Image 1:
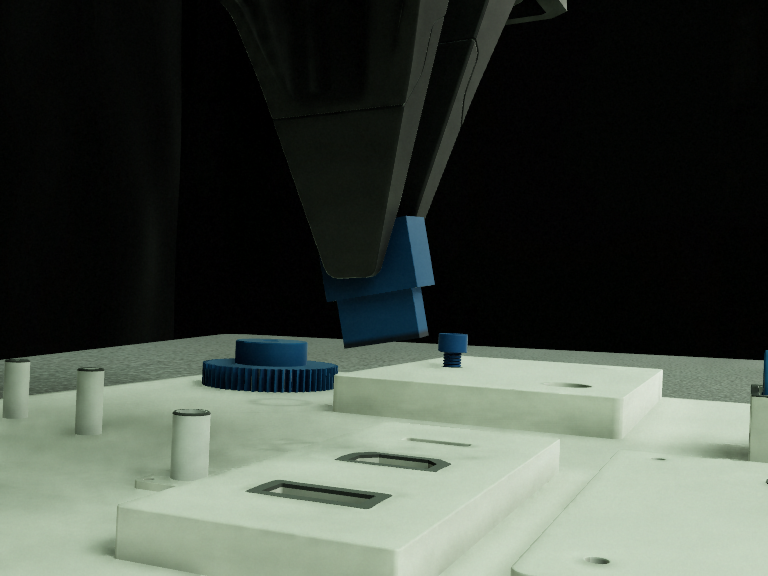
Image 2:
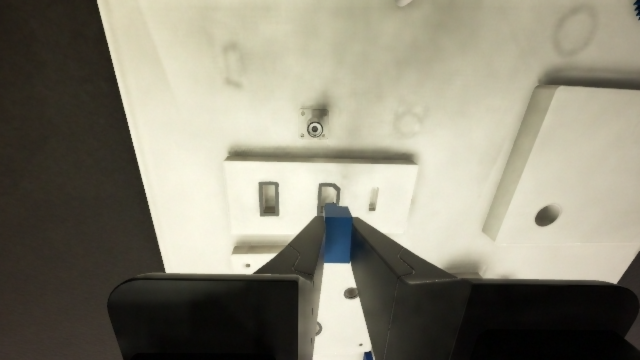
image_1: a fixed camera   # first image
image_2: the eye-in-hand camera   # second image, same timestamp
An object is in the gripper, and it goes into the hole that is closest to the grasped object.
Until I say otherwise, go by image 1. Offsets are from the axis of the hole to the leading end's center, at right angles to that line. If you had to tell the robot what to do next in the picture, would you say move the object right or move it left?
I'd say move it right.
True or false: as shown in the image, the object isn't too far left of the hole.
False
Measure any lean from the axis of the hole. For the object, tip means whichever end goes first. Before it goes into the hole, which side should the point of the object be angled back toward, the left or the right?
It should be angled back toward the left.
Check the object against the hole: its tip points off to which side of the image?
Right
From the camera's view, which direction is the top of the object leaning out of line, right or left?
Left
